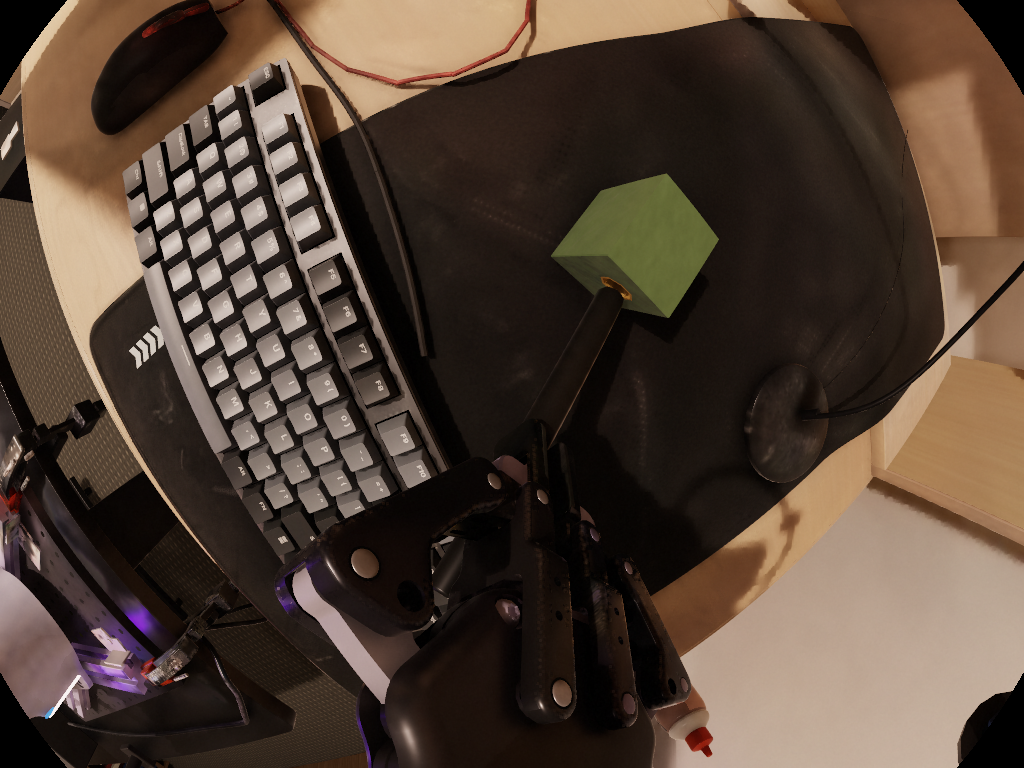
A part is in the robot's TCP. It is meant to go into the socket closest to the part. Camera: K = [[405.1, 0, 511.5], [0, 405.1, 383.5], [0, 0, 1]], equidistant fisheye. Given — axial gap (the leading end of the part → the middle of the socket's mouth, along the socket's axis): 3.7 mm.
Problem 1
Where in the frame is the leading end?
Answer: (611, 295)

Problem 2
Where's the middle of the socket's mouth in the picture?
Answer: (616, 288)

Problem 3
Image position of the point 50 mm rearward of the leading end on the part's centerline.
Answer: (571, 371)

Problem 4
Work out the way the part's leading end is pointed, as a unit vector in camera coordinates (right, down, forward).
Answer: [0.48, -0.78, 0.39]

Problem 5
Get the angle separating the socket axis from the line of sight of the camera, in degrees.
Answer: 73 degrees

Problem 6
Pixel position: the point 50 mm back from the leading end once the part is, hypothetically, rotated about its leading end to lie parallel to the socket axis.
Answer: (554, 375)

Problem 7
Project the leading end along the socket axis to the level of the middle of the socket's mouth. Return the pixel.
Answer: (615, 290)

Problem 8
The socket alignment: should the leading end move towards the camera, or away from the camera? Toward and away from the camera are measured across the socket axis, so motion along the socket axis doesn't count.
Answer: Towards

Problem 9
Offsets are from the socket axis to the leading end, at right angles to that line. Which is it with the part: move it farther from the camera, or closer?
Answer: Move it closer to the camera, 3 mm.

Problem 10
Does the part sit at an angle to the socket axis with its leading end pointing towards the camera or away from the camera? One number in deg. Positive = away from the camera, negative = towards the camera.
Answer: 26

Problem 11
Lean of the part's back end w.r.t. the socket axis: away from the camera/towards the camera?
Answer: Towards

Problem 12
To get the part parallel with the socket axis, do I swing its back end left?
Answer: Yes

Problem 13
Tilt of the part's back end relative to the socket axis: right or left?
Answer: Right

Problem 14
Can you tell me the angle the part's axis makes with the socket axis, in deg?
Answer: 26 degrees
